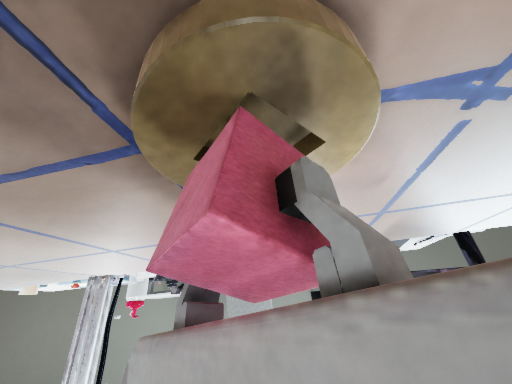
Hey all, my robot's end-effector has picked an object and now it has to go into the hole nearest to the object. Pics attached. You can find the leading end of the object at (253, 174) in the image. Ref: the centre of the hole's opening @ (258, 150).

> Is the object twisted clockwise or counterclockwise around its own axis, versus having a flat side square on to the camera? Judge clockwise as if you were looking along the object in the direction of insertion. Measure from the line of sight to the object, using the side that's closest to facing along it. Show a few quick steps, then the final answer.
Across its leading end, its midline runs from (208, 146) to (289, 196)
Square to the camera, that would run from (202, 167) to (303, 180)
So it's rolled about 32° clockwise
So: clockwise
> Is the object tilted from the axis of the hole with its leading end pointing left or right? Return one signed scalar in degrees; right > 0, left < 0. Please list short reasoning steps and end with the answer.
Leading end at (253, 174)
50 mm back along its center line: (243, 255)
If it were straight, that would be at (261, 263)
The difference has a component of 15.8 px left
At about 2.23 px/mm, that's 15.8 / 2.23 = 7.1 mm
Its back end leans asin(7.1 / 50) = 8° that way, so its leading end points right
So: 8
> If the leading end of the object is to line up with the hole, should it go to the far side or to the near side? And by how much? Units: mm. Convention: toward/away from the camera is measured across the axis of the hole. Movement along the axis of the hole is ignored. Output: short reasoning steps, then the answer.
Leading end at (253, 174), hole at (258, 150)
Gap along the axis ≈ 19.4 mm
Pushed straight in, it lands at (250, 148)
Its miss has a component of 3.7 px to the near side
Scale that way ≈ 1.02 px/mm
Offset = 3.7 / 1.02 = 3.6 mm
So: 3.6 mm to the far side
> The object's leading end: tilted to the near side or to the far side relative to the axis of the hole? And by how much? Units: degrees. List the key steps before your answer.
If it were straight, the object would be seen about 58° from end-on
It's seen about 44° from end-on
Its back end leans 58 - 44 = 14° to the near side, so its leading end points to the far side
So: 14° to the far side
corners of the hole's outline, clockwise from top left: (249, 90), (327, 141), (263, 184), (191, 159)
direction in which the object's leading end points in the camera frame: [0.08, -0.74, 0.67]
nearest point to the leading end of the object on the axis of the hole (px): (261, 176)
